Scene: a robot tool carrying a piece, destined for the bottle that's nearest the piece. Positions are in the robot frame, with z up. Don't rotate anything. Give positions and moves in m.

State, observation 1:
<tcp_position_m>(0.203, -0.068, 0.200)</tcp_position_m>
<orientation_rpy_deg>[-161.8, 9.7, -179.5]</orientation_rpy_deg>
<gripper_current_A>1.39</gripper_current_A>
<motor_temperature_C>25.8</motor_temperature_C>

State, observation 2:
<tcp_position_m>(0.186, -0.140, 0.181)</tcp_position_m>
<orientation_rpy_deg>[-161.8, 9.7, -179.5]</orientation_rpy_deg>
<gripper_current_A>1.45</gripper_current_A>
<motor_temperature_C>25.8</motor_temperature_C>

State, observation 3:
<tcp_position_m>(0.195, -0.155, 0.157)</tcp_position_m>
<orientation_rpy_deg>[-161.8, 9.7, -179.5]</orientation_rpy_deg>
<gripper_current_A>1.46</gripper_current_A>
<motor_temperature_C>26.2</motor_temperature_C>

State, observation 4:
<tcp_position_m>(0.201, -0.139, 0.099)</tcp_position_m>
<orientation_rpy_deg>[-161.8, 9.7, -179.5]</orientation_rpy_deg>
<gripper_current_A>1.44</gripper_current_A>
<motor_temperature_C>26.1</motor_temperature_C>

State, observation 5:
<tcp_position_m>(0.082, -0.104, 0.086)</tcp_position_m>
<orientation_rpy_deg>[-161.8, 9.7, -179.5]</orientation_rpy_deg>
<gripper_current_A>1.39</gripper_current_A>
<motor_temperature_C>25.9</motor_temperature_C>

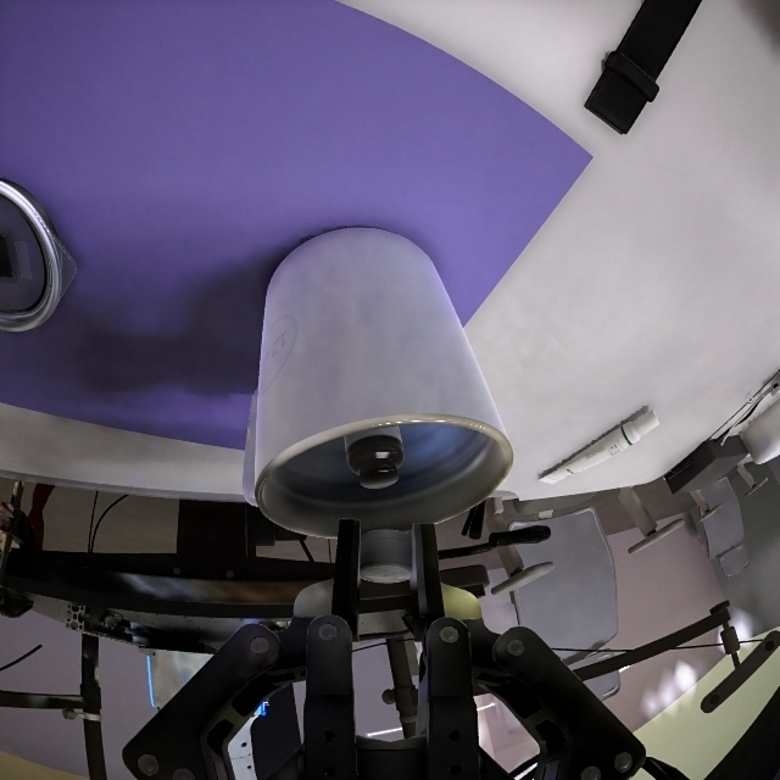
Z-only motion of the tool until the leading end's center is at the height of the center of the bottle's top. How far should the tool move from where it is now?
(0.000, 0.000, -0.026)
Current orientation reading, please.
[-161.8, 9.7, -179.5]
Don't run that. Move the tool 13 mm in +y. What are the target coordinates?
(0.082, -0.091, 0.086)
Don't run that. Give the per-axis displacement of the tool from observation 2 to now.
(-0.104, 0.036, -0.095)
